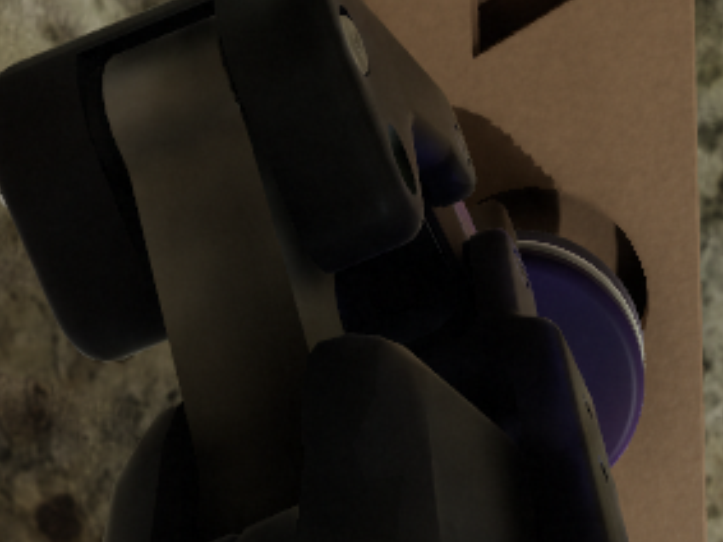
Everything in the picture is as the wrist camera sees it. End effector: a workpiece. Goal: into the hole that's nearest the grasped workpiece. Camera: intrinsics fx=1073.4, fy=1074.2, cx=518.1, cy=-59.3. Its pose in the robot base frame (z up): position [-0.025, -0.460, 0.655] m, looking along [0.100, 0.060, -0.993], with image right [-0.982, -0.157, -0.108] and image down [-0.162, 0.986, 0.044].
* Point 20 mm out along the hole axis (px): (524, 344)
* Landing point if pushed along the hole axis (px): (532, 313)

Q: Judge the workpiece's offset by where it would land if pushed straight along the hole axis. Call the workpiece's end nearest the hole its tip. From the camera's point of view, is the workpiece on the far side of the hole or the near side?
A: The far side

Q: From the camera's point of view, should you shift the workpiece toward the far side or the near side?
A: The near side
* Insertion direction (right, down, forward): [0.11, -0.04, 0.99]

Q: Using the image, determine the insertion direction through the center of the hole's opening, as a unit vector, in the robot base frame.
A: [0.00, 0.00, -1.00]
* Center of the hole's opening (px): (535, 298)

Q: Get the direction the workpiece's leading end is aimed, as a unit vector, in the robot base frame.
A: [0.01, 0.01, -1.00]
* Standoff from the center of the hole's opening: 14.2 mm
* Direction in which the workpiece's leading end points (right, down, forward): [0.10, -0.03, 0.99]
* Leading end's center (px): (524, 346)

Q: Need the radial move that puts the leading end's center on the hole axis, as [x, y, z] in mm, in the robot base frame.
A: [-0.1, -2.9, 0.0]

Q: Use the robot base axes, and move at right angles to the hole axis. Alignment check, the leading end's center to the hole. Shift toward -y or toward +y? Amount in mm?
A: 2.9 mm -y
